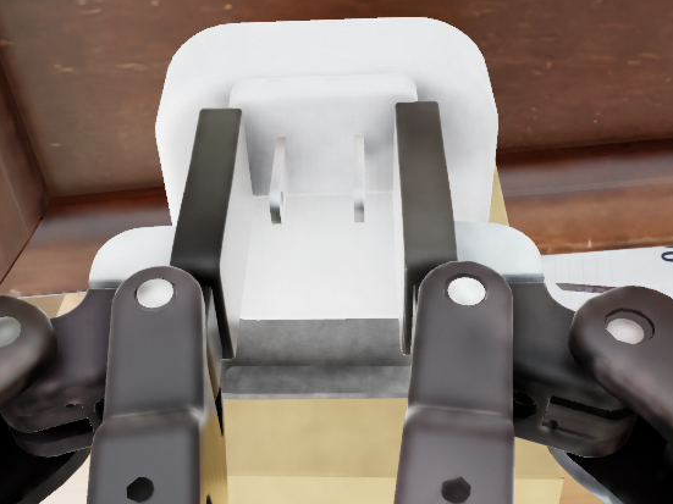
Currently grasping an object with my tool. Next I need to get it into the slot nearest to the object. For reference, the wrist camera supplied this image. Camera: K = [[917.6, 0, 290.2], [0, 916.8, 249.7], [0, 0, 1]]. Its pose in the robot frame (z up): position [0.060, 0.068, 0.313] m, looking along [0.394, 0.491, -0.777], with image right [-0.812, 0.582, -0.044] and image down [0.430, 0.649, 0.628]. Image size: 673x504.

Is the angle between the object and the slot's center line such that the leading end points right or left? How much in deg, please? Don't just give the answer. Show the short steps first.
Leading end at (331, 286)
50 mm back along its center line: (322, 94)
If it were straight, that would be at (324, 77)
The difference has a component of 1.9 px left
At about 5.63 px/mm, that's 1.9 / 5.63 = 0.3 mm
Its back end leans asin(0.3 / 50) = 0° that way
Answer: 0°
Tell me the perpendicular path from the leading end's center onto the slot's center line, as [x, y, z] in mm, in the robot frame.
[-1.8, 1.2, -12.0]
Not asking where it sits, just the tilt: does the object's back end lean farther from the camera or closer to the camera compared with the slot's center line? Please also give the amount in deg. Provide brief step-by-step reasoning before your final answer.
If it were straight, the object would be seen about 49° from end-on
It's seen about 43° from end-on
Its back end leans 49 - 43 = 6° closer to the camera, so its leading end points farther from the camera
Answer: closer, 6°
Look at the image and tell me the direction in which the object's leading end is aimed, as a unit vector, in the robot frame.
[0.53, 0.84, -0.11]
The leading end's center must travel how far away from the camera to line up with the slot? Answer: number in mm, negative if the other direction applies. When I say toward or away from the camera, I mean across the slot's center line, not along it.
+11.9
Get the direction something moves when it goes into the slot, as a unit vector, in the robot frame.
[0.54, 0.84, 0.00]
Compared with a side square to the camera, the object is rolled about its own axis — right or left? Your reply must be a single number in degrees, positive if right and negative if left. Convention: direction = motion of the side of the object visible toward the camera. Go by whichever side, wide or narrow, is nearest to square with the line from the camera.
-3
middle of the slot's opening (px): (344, 353)
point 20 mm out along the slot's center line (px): (343, 293)
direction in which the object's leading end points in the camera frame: [0.06, 0.71, 0.71]
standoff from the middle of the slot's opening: 32.5 mm
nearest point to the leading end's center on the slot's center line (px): (342, 251)
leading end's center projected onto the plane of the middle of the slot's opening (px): (335, 390)
